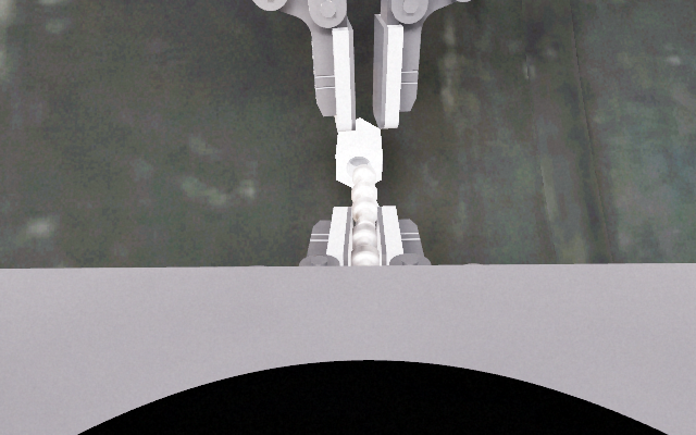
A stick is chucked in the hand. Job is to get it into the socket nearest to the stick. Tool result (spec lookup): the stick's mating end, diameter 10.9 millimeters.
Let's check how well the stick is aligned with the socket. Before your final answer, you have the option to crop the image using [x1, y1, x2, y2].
[300, 120, 410, 230]
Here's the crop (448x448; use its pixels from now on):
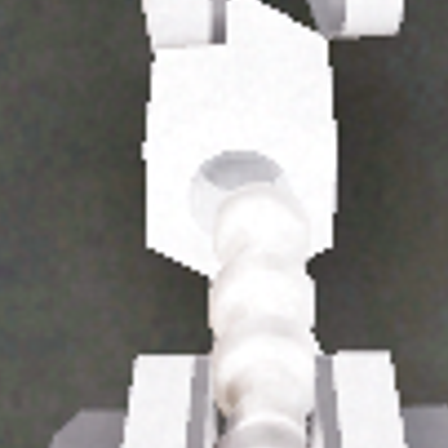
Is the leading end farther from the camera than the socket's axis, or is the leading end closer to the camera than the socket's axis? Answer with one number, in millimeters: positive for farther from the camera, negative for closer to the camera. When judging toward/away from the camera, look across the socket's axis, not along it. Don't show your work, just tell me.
2.4
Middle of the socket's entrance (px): (239, 197)
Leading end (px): (261, 226)
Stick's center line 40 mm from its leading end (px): (262, 416)
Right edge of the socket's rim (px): (293, 197)
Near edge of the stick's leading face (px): (261, 181)
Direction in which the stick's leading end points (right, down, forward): [0.02, -0.52, 0.85]
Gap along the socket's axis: 2.2 mm
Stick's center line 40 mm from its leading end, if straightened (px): (262, 413)
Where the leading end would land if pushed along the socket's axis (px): (261, 217)
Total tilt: 0°
